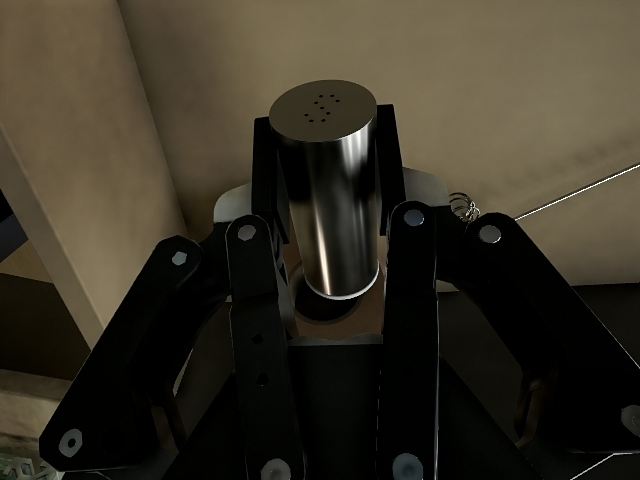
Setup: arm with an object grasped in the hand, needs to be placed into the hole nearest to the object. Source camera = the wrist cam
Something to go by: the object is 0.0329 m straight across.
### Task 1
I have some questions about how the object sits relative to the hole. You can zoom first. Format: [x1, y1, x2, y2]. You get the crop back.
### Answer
[170, 0, 550, 380]
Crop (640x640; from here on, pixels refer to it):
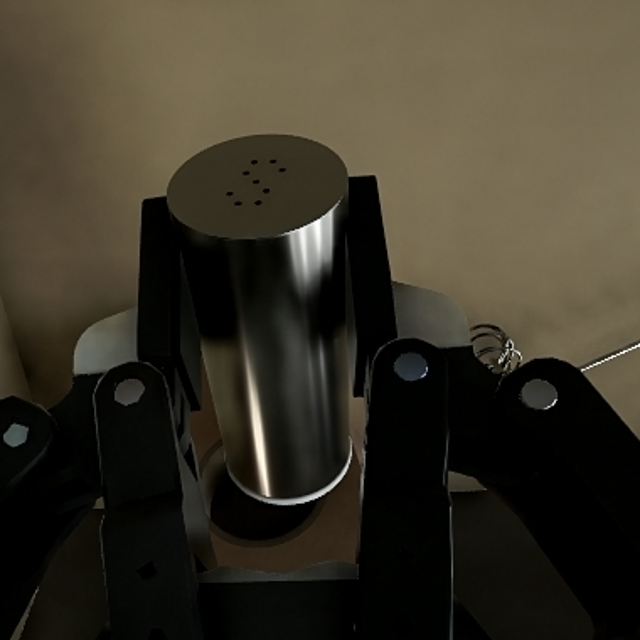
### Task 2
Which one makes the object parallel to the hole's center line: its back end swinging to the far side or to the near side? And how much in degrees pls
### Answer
6 deg to the near side
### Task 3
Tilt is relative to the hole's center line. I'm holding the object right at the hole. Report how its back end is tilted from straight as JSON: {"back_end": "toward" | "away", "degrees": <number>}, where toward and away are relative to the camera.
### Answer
{"back_end": "away", "degrees": 6}
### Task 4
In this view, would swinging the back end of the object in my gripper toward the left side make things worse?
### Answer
No
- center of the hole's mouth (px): (259, 483)
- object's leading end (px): (287, 451)
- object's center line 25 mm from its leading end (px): (280, 388)
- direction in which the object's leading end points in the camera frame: [0.11, 0.64, 0.76]
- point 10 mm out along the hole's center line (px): (255, 466)
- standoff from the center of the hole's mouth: 16 mm
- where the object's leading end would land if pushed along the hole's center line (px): (292, 479)
